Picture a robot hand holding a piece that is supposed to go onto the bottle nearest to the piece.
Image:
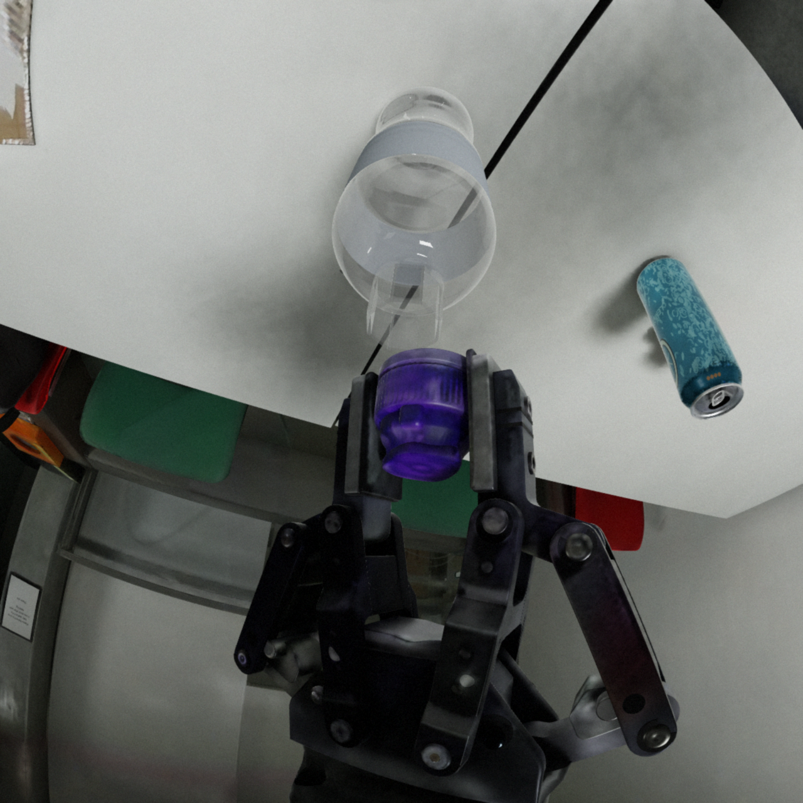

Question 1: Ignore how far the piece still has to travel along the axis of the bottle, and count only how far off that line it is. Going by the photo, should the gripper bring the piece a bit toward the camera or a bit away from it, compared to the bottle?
A bit away from the camera, 1 mm.
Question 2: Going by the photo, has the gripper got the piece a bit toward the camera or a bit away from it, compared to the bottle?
A bit toward the camera, 1 mm.
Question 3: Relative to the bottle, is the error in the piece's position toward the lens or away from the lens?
Toward the lens
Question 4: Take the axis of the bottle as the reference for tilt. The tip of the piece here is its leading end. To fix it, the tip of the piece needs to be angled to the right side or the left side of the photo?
It needs to be angled to the left side.
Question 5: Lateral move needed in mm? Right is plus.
-10 mm
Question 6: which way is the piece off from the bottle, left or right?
right
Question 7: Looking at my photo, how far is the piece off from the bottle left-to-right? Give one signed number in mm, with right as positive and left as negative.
+10 mm
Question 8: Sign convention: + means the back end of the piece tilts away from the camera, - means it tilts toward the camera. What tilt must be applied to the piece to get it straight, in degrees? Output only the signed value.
-5
